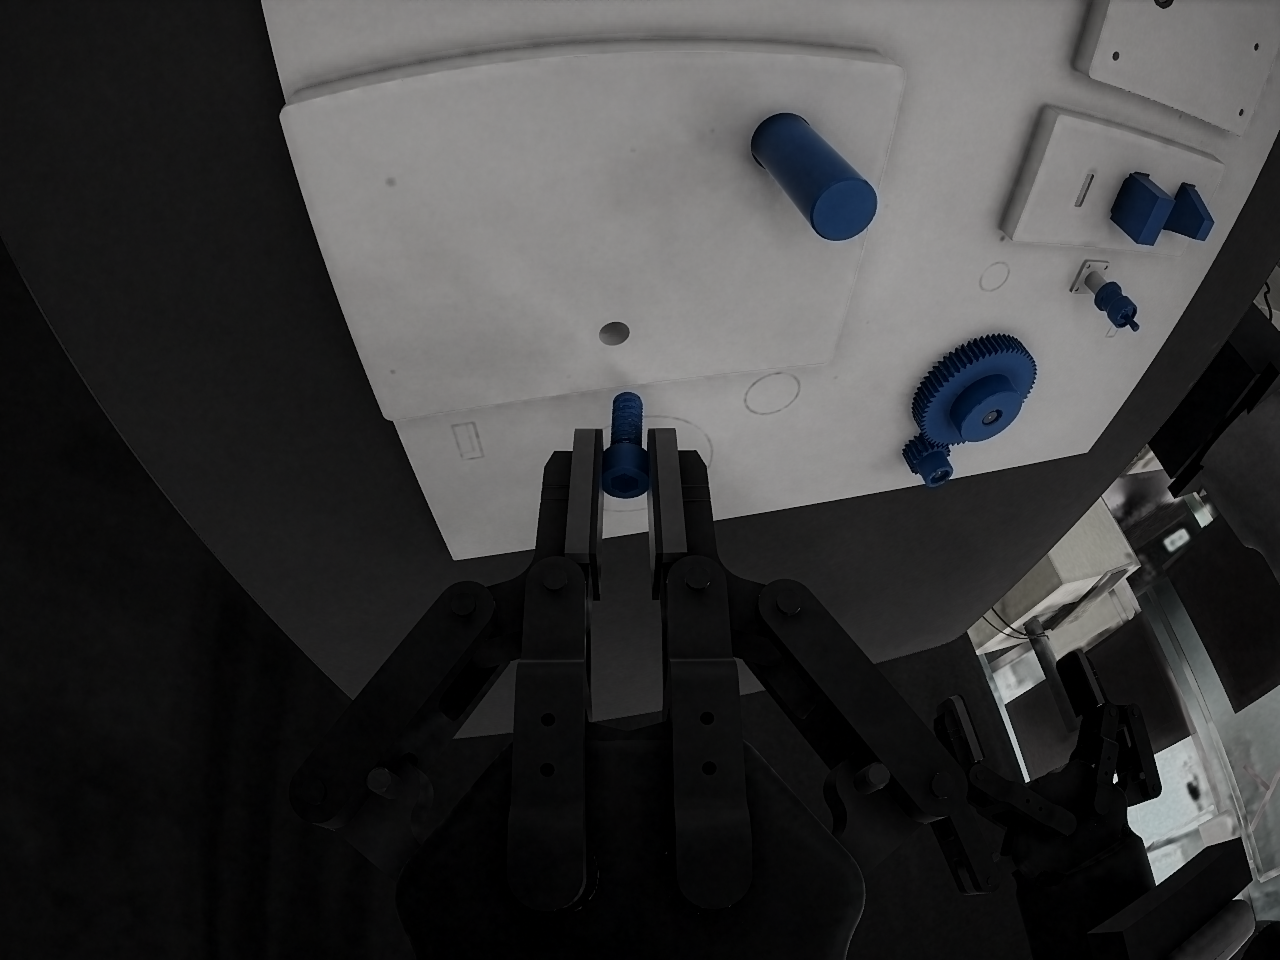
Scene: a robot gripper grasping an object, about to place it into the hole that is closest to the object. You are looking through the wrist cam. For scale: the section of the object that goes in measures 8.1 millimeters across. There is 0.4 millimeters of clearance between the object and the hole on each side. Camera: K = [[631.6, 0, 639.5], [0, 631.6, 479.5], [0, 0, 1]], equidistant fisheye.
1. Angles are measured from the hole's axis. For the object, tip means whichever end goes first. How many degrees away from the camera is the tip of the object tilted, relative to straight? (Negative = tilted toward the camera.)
4°
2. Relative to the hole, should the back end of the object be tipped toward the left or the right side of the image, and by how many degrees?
Toward the right side, 11 degrees
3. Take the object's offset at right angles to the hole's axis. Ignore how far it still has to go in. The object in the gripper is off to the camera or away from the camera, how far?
Away from the camera, 4.1 mm.
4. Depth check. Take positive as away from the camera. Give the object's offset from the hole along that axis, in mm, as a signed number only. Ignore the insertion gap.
+4.1
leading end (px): [627, 402]
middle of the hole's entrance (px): [614, 334]
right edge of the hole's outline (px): [629, 330]
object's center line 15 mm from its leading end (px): [626, 443]
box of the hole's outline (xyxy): [599, 322, 629, 345]
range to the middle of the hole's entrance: 18.7 cm
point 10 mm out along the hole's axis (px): [620, 356]
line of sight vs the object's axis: 45 degrees
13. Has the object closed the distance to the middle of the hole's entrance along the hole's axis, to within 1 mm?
no
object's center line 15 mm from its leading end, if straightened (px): [638, 443]
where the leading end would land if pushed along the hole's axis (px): [613, 345]
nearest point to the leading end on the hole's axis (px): [629, 391]
